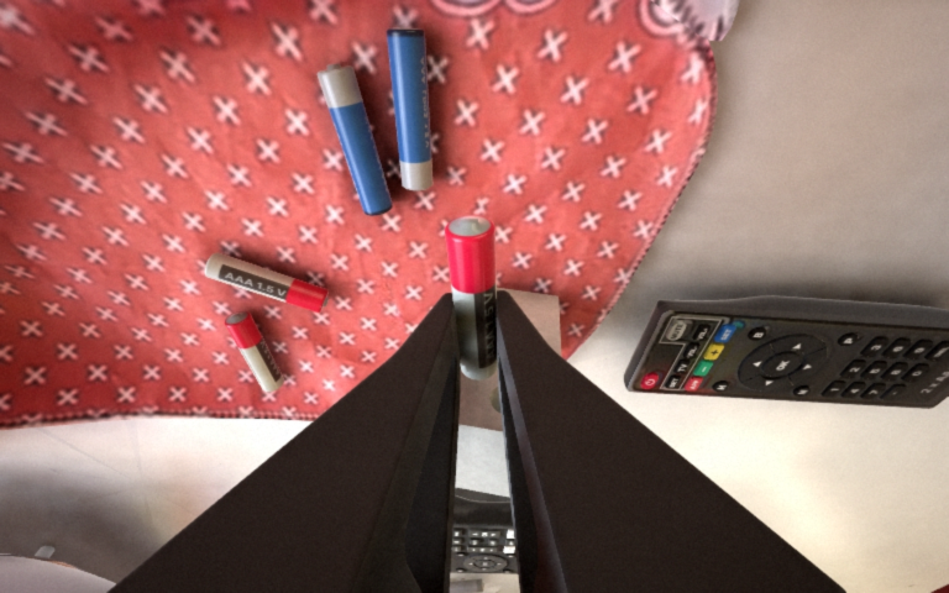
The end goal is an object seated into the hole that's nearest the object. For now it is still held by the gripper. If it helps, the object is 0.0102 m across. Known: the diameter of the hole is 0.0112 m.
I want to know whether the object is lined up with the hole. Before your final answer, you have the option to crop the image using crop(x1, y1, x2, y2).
crop(360, 240, 570, 450)
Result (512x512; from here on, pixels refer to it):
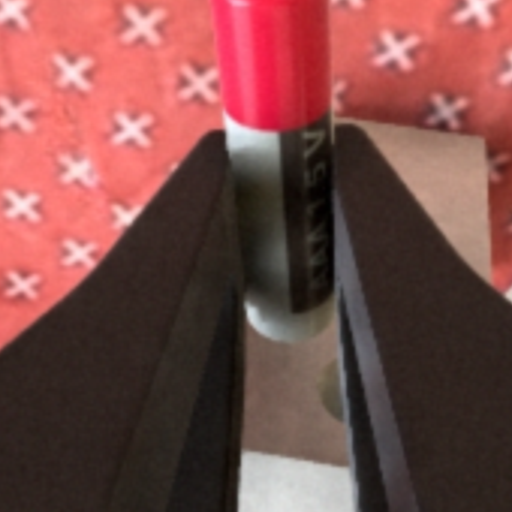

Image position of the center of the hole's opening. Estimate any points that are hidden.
(364, 390)

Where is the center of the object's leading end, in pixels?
(292, 309)

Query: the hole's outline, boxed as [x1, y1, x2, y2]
[317, 353, 411, 430]

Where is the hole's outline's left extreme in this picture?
(317, 382)

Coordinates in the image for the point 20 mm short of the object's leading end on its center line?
(282, 175)

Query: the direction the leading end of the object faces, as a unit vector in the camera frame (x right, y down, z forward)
[0.05, 0.78, 0.63]

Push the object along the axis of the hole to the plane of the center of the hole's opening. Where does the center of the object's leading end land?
(284, 378)

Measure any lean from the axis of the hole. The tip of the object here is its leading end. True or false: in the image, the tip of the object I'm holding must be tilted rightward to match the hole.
False

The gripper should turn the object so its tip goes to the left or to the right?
So the tip goes to the left.

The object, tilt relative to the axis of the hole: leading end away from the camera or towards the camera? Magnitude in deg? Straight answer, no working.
4° away

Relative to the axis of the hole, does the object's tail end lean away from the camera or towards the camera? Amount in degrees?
4° towards
